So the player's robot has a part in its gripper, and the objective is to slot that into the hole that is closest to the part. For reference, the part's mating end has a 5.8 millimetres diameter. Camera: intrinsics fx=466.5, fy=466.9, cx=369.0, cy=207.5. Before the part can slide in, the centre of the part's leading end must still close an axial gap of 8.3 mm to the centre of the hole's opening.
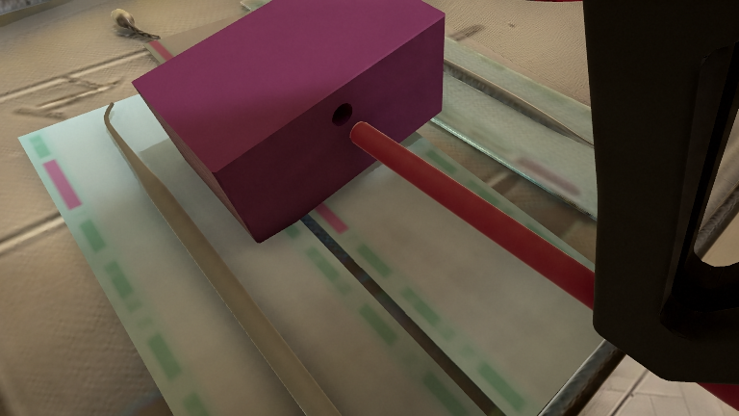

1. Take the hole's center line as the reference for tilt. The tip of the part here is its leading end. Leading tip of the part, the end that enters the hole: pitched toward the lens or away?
Toward the lens
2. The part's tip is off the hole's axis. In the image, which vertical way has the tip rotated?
Down
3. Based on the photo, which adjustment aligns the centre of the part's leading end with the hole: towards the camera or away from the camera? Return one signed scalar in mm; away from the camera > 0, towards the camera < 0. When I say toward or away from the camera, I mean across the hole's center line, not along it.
3.0
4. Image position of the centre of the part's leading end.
[356, 130]
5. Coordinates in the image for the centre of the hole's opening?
[342, 114]
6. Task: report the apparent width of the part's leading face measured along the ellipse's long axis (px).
24 px
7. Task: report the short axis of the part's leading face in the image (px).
11 px
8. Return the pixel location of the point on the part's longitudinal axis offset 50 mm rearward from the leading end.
[548, 259]
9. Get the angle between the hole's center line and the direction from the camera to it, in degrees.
52°
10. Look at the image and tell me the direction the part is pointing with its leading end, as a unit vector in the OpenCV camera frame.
[-0.75, -0.56, 0.37]
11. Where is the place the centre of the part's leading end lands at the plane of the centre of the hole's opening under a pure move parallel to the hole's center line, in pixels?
[334, 112]
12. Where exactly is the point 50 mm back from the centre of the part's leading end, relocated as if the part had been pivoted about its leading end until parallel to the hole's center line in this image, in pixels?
[534, 273]
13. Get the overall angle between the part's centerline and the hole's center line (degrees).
8°
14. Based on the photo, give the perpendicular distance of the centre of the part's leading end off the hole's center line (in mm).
3.1 mm
